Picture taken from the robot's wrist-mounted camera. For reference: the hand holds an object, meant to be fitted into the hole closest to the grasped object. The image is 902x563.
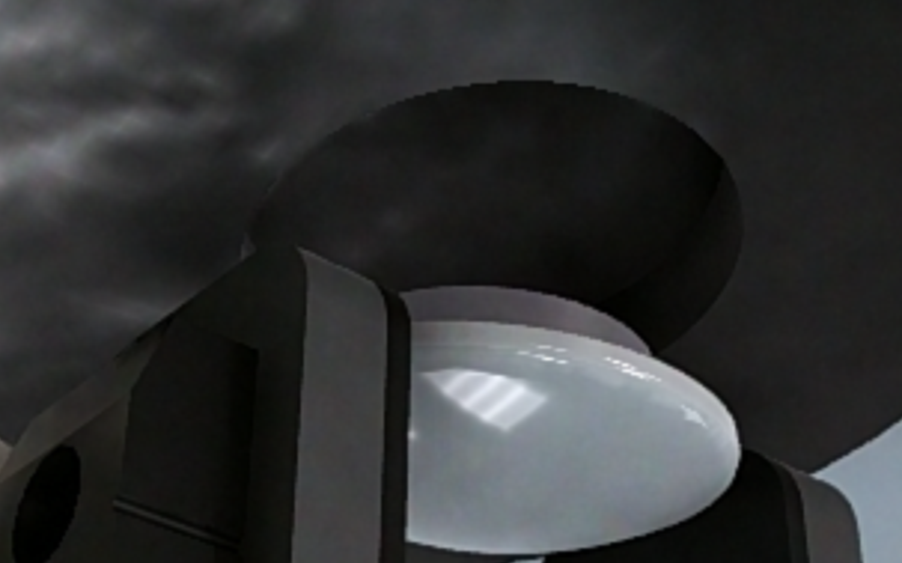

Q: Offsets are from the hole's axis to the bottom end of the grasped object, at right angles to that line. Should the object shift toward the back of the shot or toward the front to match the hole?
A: Toward the front
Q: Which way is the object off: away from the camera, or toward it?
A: away
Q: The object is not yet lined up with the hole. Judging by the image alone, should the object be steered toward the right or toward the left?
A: Toward the right
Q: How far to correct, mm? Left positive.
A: -0.8 mm
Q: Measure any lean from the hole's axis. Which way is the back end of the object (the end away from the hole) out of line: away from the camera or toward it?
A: Away from the camera
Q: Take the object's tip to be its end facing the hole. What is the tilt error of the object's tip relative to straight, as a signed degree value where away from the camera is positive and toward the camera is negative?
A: -11.0°
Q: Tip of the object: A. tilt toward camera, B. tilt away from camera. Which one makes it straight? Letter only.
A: B
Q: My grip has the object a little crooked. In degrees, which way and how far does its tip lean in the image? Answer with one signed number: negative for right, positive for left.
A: -11.3°
